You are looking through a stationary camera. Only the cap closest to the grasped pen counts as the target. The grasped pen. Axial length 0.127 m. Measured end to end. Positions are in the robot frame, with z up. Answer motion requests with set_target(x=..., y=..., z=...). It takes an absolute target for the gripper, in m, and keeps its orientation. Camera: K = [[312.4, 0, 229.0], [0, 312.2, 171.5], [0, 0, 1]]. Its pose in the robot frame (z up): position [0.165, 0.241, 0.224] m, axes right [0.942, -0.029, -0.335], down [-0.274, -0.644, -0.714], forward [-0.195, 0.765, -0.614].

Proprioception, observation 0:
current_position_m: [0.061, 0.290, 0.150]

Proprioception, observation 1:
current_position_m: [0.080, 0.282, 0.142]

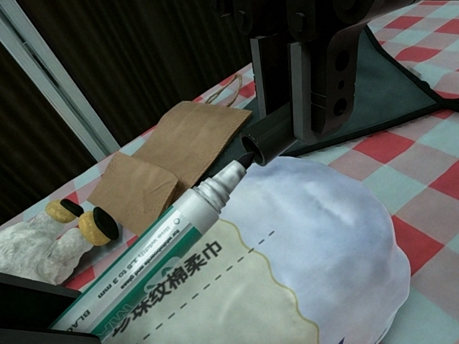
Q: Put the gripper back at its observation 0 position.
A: set_target(x=0.061, y=0.290, z=0.150)
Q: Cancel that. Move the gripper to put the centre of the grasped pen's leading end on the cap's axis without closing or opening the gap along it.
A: set_target(x=0.078, y=0.285, z=0.141)
